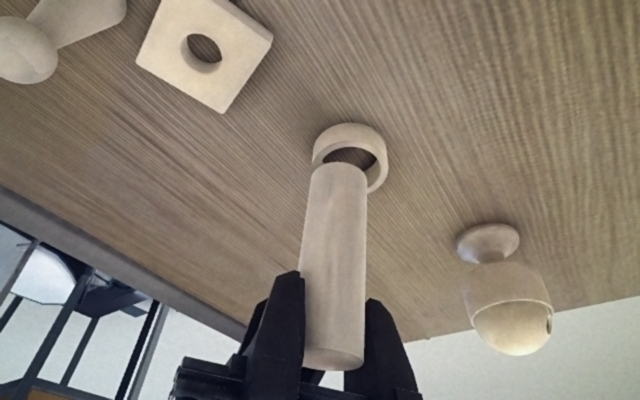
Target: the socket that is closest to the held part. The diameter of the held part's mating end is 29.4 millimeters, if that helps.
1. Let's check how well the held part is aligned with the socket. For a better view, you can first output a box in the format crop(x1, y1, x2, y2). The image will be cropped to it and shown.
crop(200, 110, 490, 400)
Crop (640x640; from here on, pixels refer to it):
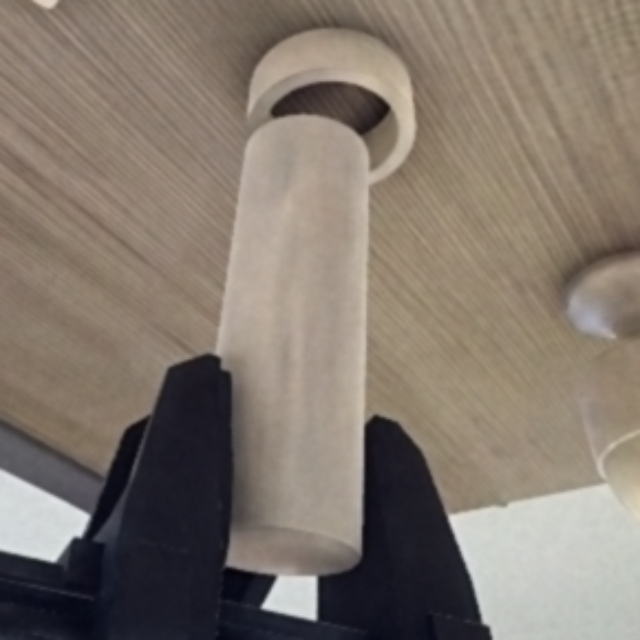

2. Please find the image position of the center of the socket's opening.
x=330, y=135

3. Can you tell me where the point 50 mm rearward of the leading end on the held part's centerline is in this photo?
x=291, y=342

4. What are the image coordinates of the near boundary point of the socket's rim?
x=331, y=81

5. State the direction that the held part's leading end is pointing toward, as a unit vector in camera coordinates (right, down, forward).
[0.09, -0.78, 0.61]

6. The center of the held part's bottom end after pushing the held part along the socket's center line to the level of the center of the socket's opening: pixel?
x=307, y=136

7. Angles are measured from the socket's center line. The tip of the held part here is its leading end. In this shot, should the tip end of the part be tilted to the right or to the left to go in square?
It should be tilted to the left.

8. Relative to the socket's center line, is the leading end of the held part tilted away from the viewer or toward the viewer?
Toward

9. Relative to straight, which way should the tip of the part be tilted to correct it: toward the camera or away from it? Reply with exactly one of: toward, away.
away

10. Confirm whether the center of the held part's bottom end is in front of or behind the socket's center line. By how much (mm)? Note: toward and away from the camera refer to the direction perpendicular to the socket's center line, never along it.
0 mm

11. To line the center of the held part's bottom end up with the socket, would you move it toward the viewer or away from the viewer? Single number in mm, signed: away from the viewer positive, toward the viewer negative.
0

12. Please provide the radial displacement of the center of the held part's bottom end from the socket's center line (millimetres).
6 mm
